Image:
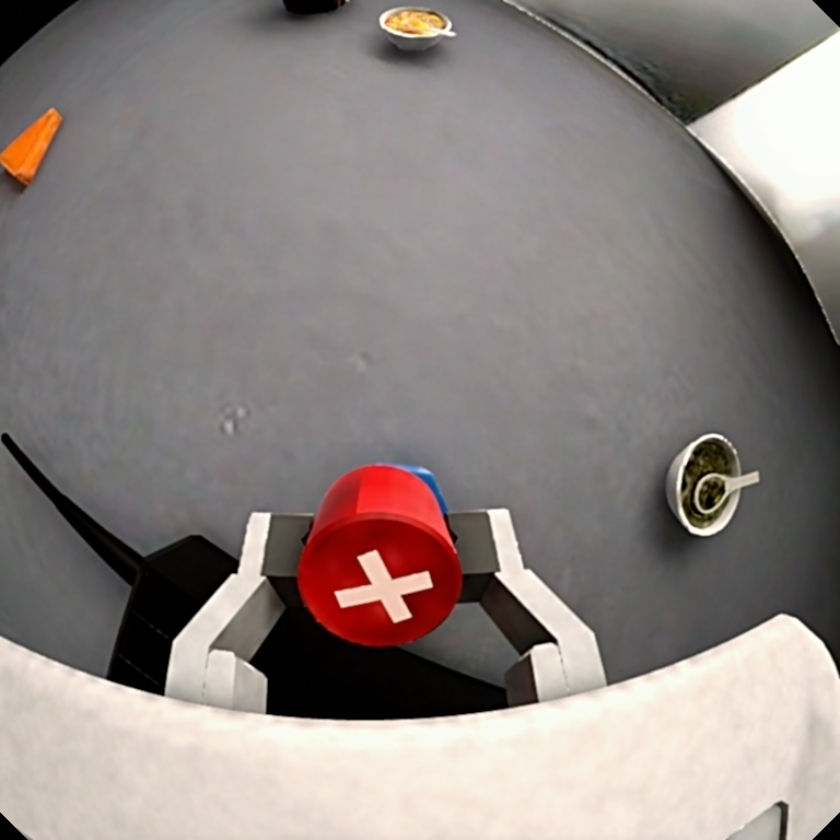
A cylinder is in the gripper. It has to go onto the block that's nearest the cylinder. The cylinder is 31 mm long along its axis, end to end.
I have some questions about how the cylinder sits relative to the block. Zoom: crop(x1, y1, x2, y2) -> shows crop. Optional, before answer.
crop(220, 330, 510, 620)
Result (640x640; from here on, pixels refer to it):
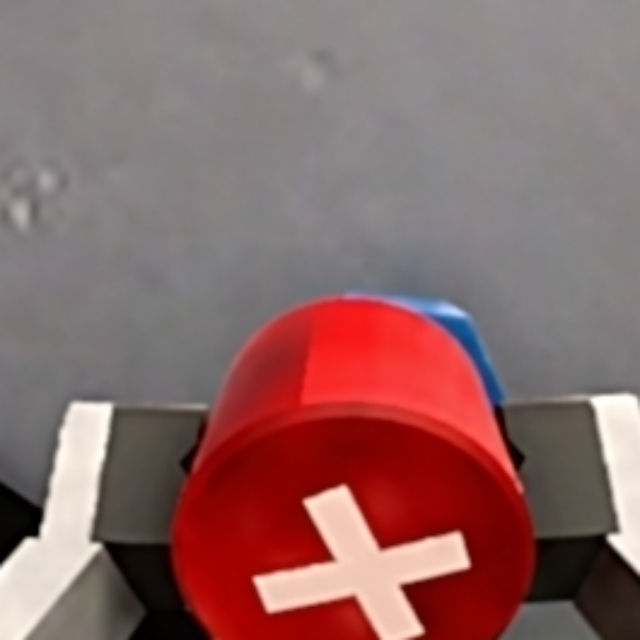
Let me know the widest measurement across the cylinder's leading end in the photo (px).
266
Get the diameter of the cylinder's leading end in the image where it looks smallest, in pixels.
240
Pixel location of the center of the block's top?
[394, 419]
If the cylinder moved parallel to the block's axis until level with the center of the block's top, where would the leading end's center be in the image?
[354, 405]
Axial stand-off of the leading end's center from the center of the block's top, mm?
Hard to tell from nearly end-on: roughly 8 to 20 mm. A look from the side would help.
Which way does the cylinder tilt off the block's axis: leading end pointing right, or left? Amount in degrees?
0 degrees
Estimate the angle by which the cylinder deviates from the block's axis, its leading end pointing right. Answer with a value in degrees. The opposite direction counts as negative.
0
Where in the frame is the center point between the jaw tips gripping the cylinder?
[353, 424]
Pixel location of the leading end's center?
[353, 423]
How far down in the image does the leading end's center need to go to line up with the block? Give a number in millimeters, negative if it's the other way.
+1.9
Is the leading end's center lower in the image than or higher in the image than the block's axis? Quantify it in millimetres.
1.9 mm higher
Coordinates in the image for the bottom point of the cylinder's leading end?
[355, 536]
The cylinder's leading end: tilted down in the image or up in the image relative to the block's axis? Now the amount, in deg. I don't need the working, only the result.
13 degrees up
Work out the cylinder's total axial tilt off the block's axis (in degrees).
13
